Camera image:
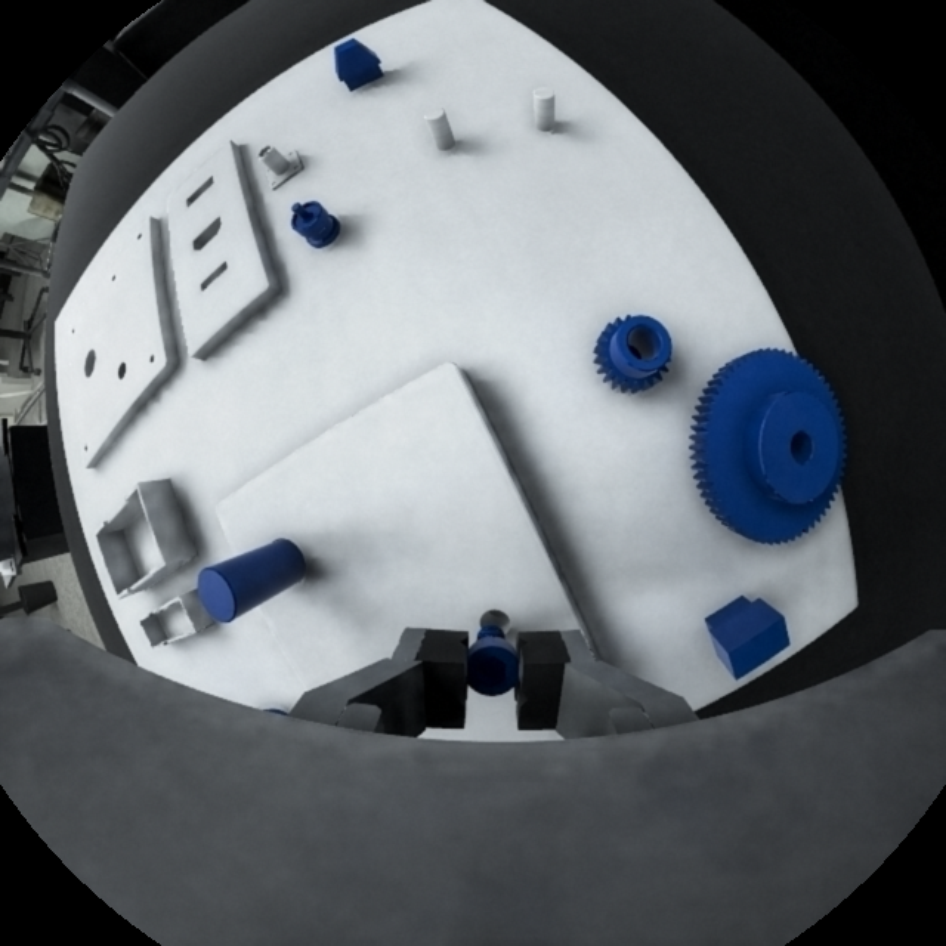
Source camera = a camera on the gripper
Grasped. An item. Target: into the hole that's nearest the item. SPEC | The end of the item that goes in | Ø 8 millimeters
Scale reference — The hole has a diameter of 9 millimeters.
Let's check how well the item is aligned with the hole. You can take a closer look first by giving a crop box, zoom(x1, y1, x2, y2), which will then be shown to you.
zoom(410, 570, 570, 730)
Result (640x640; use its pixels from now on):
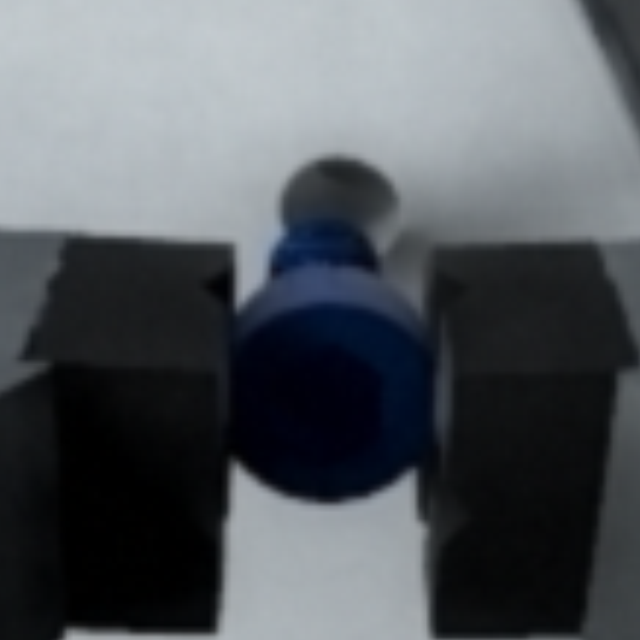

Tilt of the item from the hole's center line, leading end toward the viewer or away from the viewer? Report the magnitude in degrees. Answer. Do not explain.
Away, 13 degrees

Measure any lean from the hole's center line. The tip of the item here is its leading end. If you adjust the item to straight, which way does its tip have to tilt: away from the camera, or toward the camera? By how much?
Toward the camera, 13 degrees

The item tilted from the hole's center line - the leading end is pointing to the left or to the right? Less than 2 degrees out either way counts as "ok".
Left

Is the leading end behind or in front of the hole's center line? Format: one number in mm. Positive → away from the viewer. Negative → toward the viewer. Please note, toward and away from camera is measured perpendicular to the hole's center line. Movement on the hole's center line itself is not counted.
2.5

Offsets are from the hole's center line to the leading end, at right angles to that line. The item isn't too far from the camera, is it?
Yes, it is.

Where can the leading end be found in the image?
(323, 267)

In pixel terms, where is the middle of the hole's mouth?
(340, 212)

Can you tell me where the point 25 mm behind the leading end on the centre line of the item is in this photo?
(328, 387)

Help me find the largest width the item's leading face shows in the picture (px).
111 px

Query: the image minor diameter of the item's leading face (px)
103 px

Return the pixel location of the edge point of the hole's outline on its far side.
(327, 263)

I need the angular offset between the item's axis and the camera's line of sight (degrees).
16 degrees

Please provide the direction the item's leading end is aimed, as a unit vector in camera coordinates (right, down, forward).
[0.03, 0.13, 0.99]

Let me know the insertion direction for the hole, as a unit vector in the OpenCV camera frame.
[0.16, -0.08, 0.98]

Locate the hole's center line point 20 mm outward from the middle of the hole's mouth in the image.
(305, 348)

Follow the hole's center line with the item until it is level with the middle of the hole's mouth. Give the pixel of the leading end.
(330, 239)
